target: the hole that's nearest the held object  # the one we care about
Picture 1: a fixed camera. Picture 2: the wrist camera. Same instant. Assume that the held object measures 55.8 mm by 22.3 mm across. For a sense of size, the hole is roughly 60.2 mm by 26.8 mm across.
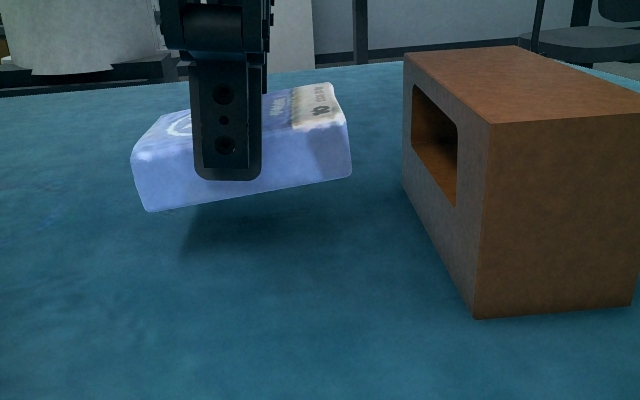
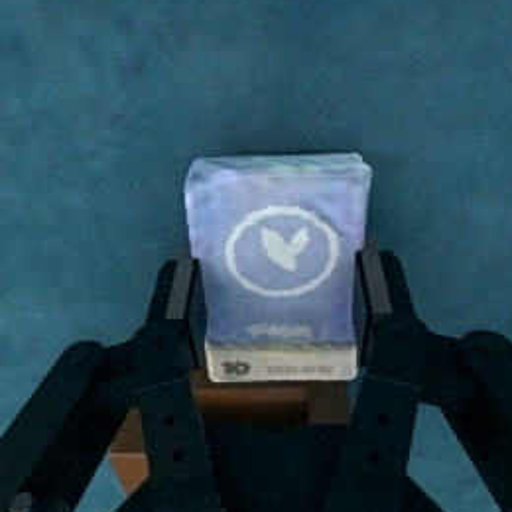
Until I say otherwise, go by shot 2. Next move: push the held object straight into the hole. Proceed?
No. Swing the held object's tail end 7° nearer to the camera, pivoting on its leading end. Move the held object 18.4 mm to the left and 4.0 mm further from the camera. Then slide it straight in.
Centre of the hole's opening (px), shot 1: (431, 137)
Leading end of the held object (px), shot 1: (343, 122)
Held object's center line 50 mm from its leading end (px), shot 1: (216, 148)
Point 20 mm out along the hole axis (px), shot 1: (375, 142)
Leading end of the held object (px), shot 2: (280, 366)
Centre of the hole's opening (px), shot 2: (238, 412)
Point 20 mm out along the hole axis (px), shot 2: (234, 379)
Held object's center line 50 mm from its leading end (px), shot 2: (276, 242)
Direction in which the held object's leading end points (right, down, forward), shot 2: [0.07, 0.83, 0.55]
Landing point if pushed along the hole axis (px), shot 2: (282, 415)
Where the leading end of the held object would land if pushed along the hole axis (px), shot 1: (418, 117)
